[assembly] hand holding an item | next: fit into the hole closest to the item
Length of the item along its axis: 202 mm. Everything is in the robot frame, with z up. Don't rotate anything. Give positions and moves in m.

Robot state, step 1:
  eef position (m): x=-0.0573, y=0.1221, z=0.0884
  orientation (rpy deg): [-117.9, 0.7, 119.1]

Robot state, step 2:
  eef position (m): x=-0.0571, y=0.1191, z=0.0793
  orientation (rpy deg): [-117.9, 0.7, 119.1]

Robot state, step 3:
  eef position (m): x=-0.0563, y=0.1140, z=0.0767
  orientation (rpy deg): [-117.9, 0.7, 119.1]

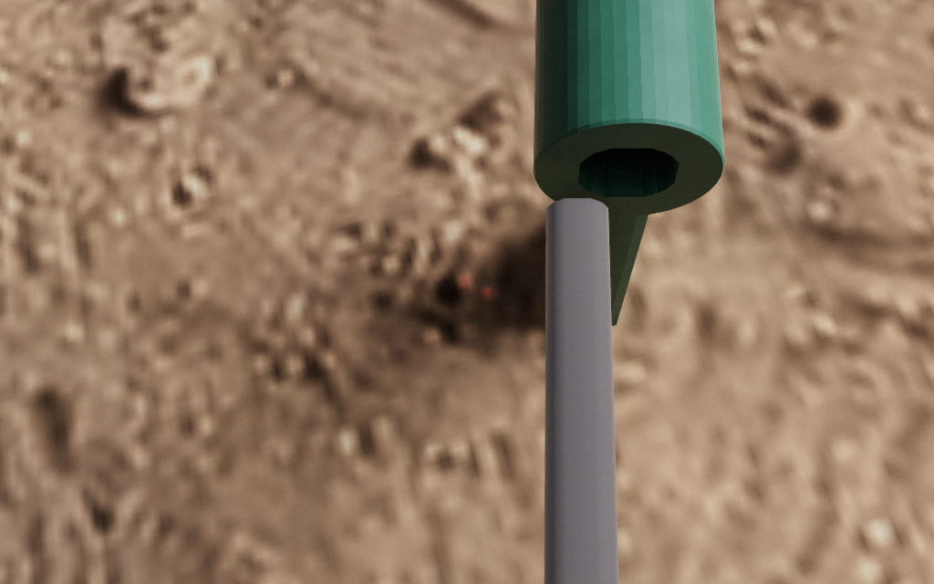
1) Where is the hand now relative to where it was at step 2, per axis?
x=0.0008, y=-0.0051, z=-0.0026
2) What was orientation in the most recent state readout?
[-117.9, 0.7, 119.1]
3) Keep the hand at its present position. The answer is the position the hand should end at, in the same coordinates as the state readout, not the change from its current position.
x=-0.0563, y=0.1140, z=0.0767
